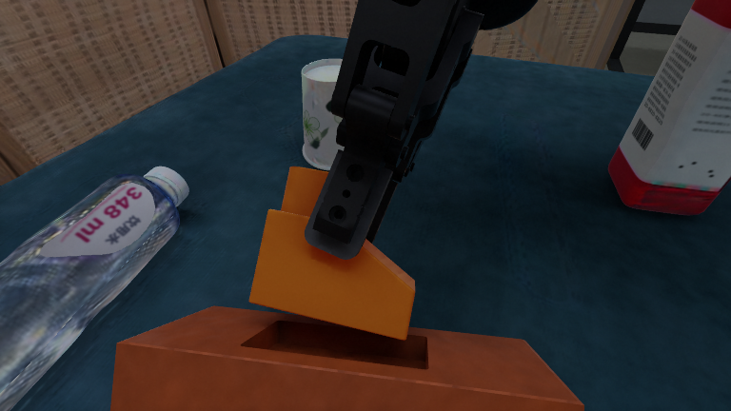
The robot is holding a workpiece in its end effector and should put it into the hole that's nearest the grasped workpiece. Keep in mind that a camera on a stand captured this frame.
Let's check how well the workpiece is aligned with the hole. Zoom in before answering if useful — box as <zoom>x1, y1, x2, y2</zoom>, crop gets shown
<zoom>130, 51, 490, 411</zoom>
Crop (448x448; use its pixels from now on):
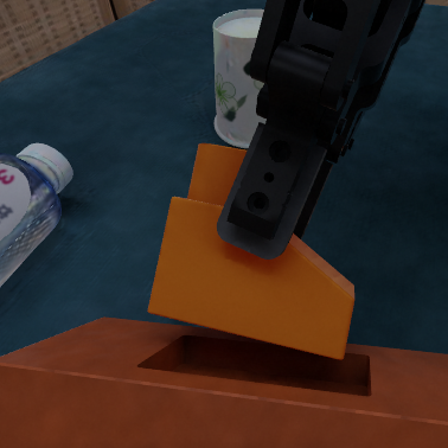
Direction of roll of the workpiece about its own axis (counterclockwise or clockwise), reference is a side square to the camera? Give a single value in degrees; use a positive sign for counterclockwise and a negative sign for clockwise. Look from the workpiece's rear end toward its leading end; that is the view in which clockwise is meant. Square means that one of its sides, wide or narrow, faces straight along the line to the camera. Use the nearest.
-10.2
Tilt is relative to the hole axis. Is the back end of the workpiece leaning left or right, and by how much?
Right, 7.6°
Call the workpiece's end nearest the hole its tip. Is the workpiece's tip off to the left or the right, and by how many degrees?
The left, 7.6°
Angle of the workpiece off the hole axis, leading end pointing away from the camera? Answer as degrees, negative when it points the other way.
0.6
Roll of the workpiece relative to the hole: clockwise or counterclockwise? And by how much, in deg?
1.1° counterclockwise
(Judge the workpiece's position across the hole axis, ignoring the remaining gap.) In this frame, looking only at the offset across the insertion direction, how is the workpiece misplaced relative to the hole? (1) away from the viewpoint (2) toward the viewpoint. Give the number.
1
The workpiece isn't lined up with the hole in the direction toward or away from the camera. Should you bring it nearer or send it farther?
Nearer
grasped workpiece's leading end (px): (252, 324)
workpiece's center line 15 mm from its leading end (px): (261, 281)
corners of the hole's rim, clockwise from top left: (134, 366), (183, 334), (369, 355), (371, 397)
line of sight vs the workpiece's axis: 75.1°
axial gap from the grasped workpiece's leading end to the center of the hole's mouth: 7.2 mm
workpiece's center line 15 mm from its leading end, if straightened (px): (255, 280)
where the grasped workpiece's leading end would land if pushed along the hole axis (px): (251, 345)
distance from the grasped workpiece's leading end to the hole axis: 15.4 mm
